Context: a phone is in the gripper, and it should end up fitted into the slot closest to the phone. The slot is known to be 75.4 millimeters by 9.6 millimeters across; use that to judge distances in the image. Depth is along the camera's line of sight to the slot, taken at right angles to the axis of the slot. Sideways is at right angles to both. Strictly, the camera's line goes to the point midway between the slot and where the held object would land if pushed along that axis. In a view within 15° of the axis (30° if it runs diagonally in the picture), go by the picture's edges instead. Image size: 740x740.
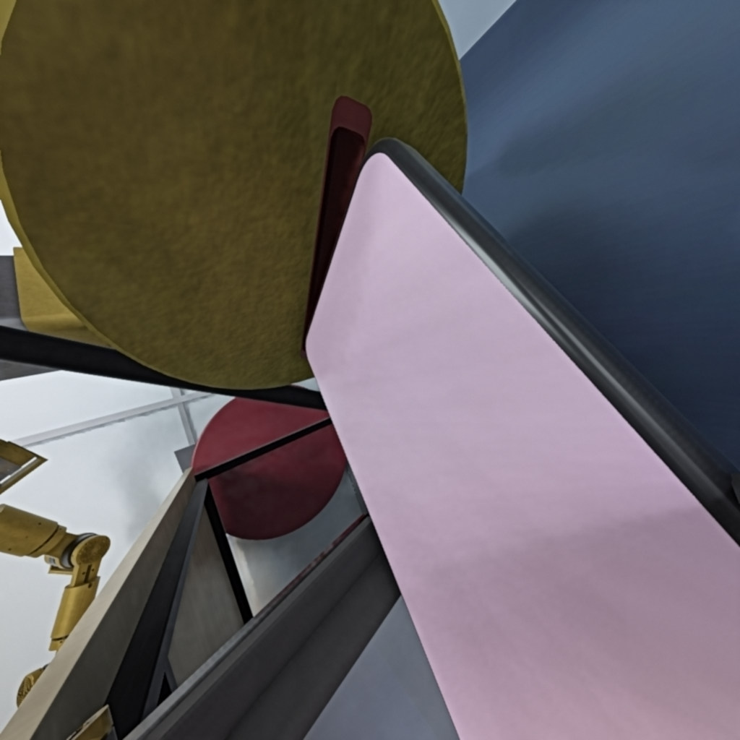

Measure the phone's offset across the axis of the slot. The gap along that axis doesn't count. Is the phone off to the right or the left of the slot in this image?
The right
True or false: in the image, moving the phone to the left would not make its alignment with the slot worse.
True
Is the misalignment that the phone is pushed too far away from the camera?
No
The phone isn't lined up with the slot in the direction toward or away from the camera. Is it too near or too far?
Too near
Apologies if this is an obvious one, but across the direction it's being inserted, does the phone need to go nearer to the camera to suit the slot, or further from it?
further
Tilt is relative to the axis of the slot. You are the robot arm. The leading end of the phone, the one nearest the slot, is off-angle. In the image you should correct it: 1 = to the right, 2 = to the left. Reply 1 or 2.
2
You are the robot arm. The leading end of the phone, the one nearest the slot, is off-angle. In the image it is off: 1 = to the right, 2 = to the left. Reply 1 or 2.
1
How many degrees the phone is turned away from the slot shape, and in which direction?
3° clockwise
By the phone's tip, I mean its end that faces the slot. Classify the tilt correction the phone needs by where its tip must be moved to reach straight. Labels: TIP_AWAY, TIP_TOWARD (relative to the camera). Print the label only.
TIP_AWAY
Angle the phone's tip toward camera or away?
away
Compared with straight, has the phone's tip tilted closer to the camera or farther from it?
Closer to the camera.
